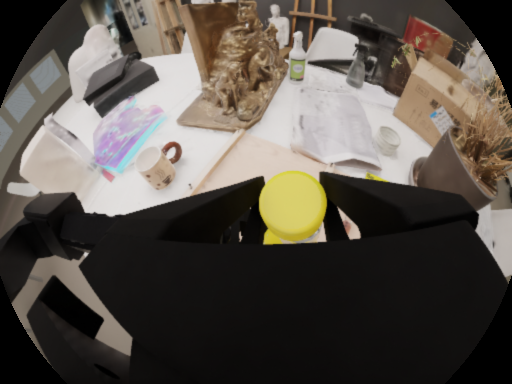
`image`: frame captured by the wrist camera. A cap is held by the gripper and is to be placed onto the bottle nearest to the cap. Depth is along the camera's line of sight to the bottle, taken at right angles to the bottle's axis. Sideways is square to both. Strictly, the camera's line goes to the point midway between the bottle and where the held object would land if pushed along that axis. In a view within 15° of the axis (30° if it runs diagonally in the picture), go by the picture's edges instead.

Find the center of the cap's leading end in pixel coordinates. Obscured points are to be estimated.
[293, 211]

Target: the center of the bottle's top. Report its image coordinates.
[302, 220]

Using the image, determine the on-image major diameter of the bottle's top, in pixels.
38 px

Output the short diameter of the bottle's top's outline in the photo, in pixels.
36 px

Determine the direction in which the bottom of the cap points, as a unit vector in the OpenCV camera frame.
[0.23, 0.35, 0.91]

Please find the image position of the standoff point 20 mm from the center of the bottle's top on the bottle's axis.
[308, 208]

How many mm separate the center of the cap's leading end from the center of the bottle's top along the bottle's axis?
27.3 mm

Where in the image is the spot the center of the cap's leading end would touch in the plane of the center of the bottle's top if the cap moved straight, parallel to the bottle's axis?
[289, 226]

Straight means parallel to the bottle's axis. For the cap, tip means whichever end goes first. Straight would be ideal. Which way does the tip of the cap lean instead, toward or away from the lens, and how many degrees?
Away from the lens, 9.9°

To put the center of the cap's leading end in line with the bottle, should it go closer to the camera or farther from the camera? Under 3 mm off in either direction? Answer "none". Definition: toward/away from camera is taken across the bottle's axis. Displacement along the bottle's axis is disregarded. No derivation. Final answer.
Farther

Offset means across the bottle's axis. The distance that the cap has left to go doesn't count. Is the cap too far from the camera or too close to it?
Too close to the camera, by 7.9 mm.
